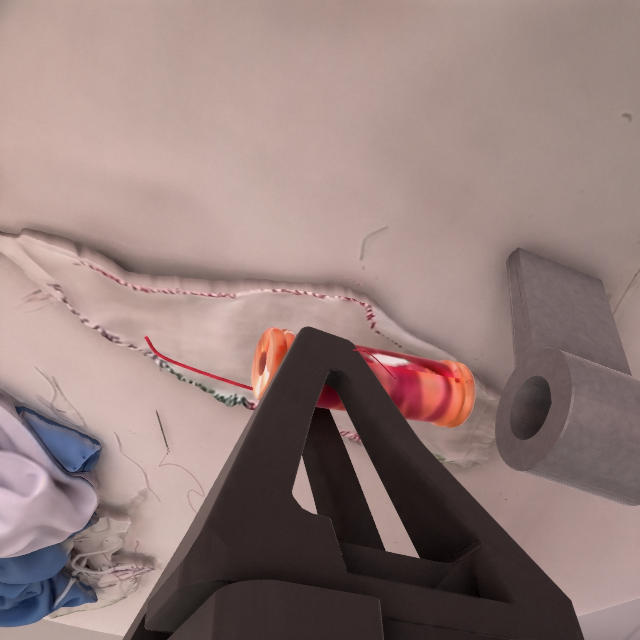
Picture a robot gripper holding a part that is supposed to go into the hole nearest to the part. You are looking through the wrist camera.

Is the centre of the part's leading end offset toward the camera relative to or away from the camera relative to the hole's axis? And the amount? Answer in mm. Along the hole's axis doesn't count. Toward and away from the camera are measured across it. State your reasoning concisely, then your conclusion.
Leading end at [456, 395], hole at [530, 407]
Gap along the axis ≈ 25.8 mm
Pushed straight in, it lands at [534, 421]
Its miss has a component of 8.8 px toward the camera
Scale that way ≈ 1.85 px/mm
Offset = 8.8 / 1.85 = 4.8 mm
=> toward, 4.8 mm
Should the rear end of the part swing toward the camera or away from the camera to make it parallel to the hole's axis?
away
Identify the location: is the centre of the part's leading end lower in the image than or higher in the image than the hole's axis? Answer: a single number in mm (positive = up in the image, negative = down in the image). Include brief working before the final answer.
Leading end at [456, 395], hole at [530, 407]
Gap along the axis ≈ 25.8 mm
Pushed straight in, it lands at [534, 421]
Its miss has a component of 12.0 px down in the image
Scale that way ≈ 3.33 px/mm
Offset = 12.0 / 3.33 = 3.6 mm
=> -3.6
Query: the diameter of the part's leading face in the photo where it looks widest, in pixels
66 px
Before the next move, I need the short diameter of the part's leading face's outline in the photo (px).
40 px
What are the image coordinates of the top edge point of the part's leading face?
[463, 363]
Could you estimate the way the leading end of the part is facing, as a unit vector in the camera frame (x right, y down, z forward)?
[0.91, 0.19, 0.37]
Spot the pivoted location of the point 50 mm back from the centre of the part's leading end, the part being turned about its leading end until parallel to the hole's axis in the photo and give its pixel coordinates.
[294, 340]
